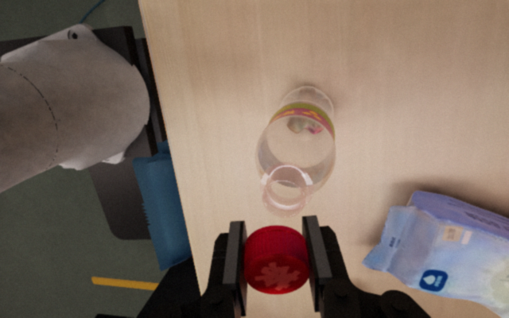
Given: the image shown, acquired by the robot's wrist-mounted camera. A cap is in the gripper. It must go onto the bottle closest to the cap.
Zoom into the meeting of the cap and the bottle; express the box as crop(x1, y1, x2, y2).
crop(180, 140, 350, 310)
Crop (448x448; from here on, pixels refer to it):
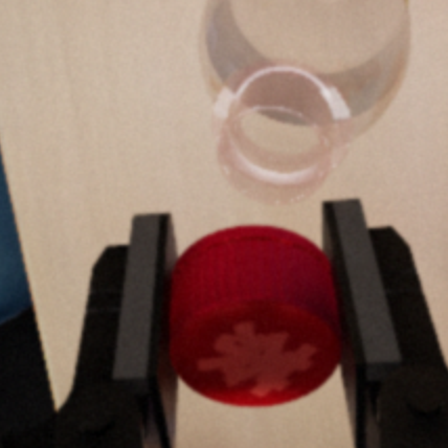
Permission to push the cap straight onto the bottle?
Not yet. Swing the cap's back end 13 degrees to the left and 11 degrees toward the viewer, pivoting on its leading end. Move the cap 1.9 mm to the left and 6.9 mm toward the viewer. Then slide it straight on.
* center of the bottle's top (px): (272, 156)
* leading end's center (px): (251, 281)
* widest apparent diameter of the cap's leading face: 162 px
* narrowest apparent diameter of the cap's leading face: 110 px
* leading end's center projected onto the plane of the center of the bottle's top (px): (274, 185)
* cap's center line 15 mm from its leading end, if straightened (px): (238, 337)
